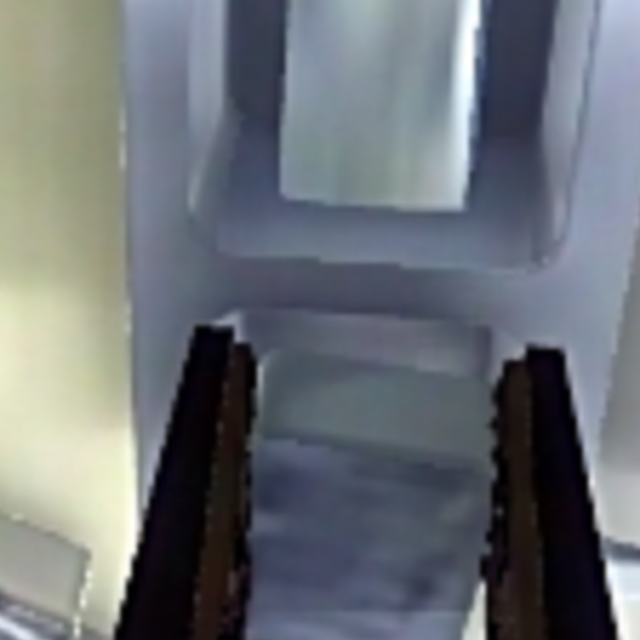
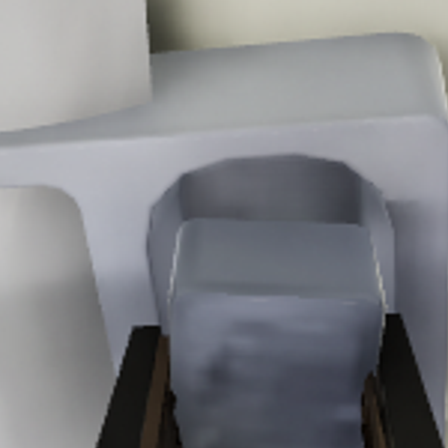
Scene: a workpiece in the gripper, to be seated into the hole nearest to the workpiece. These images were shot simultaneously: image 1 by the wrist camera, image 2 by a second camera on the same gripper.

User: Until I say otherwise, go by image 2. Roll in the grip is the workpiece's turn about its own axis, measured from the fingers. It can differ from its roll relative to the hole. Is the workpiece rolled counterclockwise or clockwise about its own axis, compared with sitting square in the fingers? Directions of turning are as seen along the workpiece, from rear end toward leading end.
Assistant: clockwise
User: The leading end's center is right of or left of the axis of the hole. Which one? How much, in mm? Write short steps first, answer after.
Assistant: Leading end at [270, 300], hole at [273, 282]
Gap along the axis ≈ 4.5 mm
Pushed straight in, it lands at [269, 283]
Its miss has a component of 3.2 px left
Scale that way ≈ 6.43 px/mm
Offset = 3.2 / 6.43 = 0.5 mm
So: left, 0.5 mm
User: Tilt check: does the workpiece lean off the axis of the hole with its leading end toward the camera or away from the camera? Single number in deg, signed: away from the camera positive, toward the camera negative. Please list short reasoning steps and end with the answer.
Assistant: If it were straight, the workpiece would be seen about 37° from end-on
It's seen about 41° from end-on
Its rear end leans 41 - 37 = 4° away from the camera, so its leading end points toward the camera
So: -4
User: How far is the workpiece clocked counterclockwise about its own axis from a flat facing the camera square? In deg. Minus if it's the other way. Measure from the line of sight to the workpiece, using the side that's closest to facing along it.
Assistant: -4
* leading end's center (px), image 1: [363, 463]
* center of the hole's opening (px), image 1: [360, 437]
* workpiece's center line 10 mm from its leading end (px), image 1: [360, 521]
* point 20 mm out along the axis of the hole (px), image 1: [353, 561]
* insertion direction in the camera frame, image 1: [-0.04, -0.52, 0.85]
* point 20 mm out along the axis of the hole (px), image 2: [275, 370]
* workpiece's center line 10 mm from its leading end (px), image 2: [271, 347]
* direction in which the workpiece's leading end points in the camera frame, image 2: [0.06, -0.51, 0.86]
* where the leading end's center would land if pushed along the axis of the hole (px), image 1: [364, 436]
